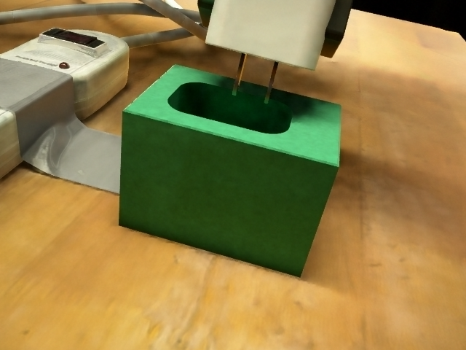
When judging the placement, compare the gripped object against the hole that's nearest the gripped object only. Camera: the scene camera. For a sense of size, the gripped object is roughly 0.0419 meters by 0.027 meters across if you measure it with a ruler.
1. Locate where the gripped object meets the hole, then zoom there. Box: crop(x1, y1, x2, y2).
crop(130, 0, 410, 280)
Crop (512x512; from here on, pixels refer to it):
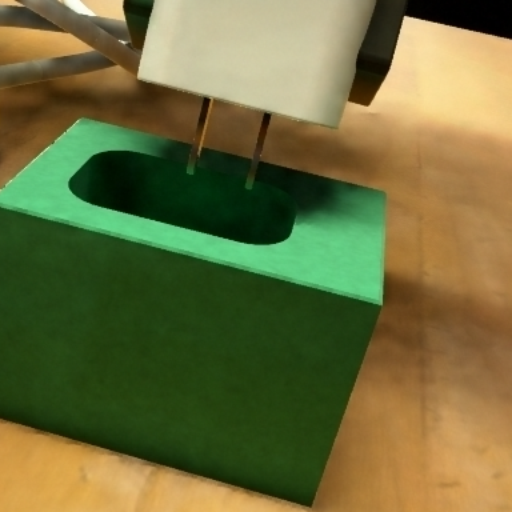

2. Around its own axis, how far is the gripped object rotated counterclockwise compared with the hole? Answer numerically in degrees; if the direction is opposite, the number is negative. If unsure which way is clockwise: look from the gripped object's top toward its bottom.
3

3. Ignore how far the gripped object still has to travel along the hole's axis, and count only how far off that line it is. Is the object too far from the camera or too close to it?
Too far from the camera, by 5.8 mm.

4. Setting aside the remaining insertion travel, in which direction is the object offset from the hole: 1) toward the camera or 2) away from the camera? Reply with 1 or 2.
2

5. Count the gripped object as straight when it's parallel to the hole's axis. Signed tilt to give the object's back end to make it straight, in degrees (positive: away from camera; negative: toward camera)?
-16°

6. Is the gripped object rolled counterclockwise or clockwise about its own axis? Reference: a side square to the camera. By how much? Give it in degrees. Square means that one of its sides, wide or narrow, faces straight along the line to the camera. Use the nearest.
Clockwise, 3 degrees

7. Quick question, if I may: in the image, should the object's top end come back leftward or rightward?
It should come back 3° leftward.

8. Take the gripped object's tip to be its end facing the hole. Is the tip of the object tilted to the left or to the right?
The tip is tilted to the left.
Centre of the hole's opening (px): (186, 193)
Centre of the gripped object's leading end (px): (219, 181)
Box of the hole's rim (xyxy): [68, 150, 297, 244]
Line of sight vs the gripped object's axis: 84 degrees
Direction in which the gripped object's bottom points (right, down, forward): [-0.24, 0.93, 0.28]
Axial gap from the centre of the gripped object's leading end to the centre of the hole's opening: 1.7 mm
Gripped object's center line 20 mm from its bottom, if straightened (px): (237, 89)
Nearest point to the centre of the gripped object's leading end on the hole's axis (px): (187, 186)
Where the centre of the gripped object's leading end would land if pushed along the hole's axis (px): (217, 188)
